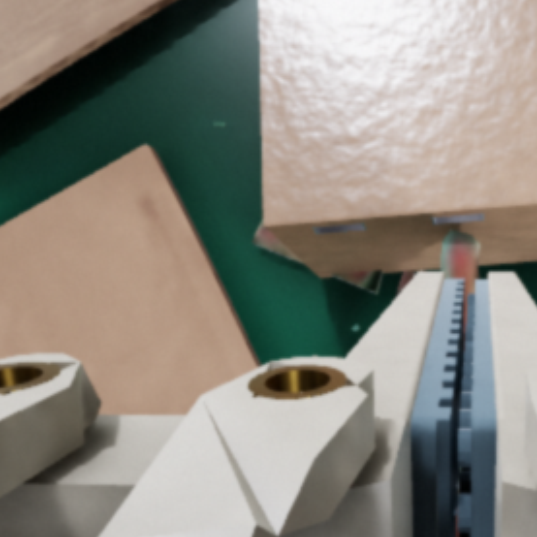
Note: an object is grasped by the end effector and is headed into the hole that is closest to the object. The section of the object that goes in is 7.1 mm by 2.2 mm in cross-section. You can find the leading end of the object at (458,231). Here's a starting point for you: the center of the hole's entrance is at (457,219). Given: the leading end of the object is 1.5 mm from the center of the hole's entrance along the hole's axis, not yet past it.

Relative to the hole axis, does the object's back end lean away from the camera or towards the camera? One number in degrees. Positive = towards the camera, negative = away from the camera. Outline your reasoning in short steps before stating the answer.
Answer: Leading end at (458,231)
10 mm back along its center line: (461,286)
If it were straight, that would be at (462,287)
The difference has a component of 1.2 px towards the camera
At about 1.45 px/mm, that's 1.2 / 1.45 = 0.8 mm
Its back end leans asin(0.8 / 10) = 5° that way, so its leading end points away from the camera
So: 5
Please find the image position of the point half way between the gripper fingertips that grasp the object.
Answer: (465,340)
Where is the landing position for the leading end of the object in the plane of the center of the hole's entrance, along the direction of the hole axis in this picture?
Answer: (458,223)
